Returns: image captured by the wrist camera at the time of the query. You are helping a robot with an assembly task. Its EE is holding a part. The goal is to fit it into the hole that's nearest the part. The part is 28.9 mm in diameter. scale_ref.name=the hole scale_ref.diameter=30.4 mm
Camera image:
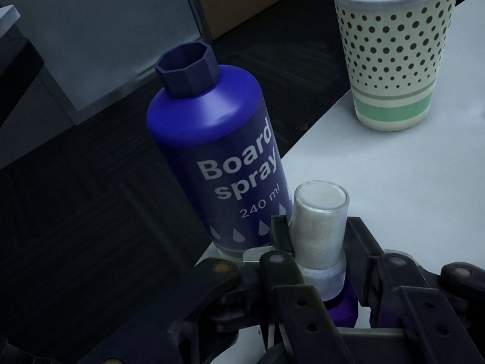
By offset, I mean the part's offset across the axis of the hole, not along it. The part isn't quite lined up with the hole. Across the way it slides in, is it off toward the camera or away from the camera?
away
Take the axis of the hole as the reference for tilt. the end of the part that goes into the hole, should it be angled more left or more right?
left
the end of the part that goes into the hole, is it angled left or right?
right
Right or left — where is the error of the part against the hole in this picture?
Left
